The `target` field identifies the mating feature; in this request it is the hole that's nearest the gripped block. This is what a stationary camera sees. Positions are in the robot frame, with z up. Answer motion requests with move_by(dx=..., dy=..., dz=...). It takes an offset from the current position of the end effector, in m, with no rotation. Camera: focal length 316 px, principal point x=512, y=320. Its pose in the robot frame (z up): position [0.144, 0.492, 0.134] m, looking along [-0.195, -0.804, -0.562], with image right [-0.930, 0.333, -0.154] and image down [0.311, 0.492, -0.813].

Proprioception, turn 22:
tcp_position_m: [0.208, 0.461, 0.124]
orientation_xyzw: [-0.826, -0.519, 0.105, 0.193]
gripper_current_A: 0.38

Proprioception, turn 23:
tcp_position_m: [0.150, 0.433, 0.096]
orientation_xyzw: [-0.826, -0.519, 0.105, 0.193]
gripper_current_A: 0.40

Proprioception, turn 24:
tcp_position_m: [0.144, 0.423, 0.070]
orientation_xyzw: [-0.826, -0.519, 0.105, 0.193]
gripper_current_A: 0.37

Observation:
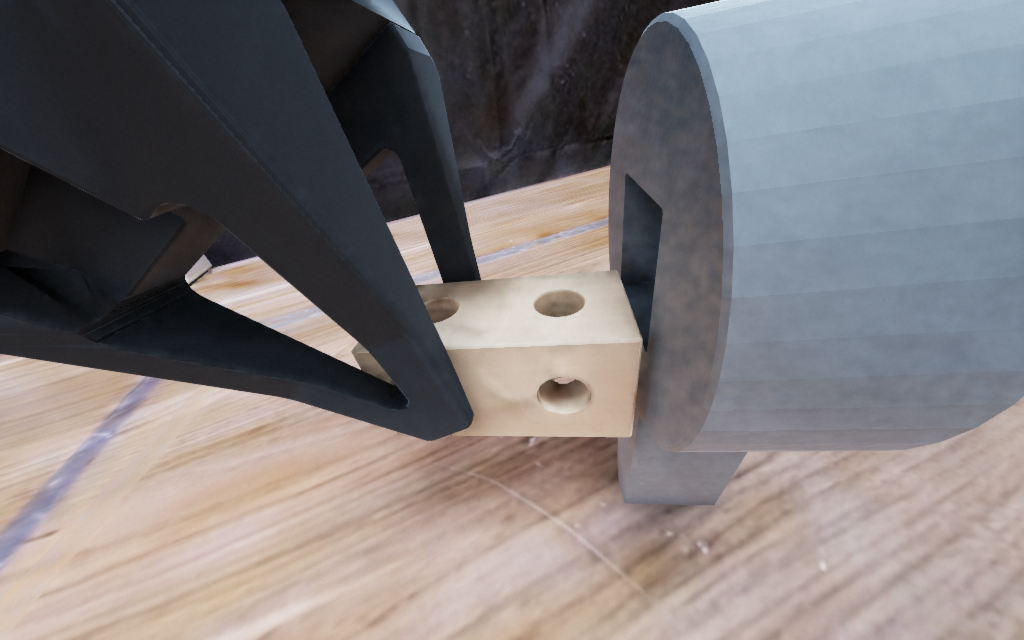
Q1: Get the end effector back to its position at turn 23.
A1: move_by(dx=0.006, dy=0.010, dz=0.026)
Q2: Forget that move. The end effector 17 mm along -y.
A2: move_by(dx=0.000, dy=-0.017, dz=0.000)
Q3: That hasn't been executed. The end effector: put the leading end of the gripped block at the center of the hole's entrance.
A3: move_by(dx=-0.006, dy=-0.006, dz=0.021)
